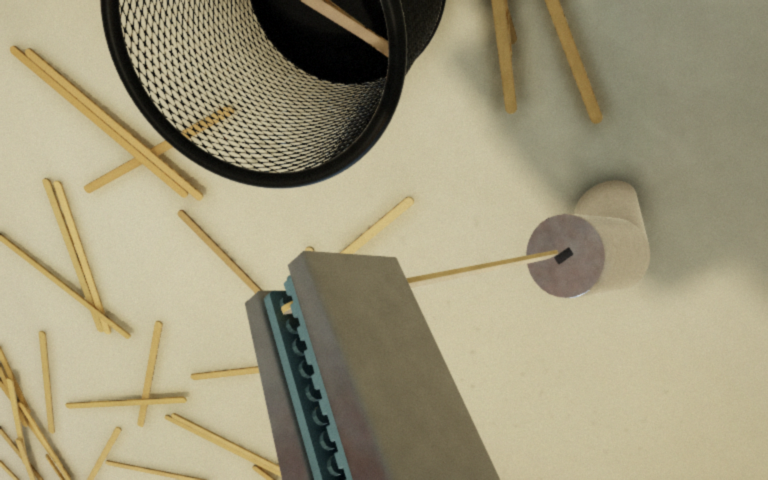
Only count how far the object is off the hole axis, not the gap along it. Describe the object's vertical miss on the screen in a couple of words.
Too far up
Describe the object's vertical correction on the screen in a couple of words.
Move it down
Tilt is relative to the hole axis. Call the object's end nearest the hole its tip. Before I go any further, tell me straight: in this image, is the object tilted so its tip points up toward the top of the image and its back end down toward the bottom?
Yes
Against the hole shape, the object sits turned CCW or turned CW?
CW
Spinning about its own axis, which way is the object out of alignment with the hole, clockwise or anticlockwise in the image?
It's out clockwise.
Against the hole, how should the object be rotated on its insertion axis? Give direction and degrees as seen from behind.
Anticlockwise 8°
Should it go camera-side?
No.
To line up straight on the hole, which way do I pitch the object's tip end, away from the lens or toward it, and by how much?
Toward the lens, 2°
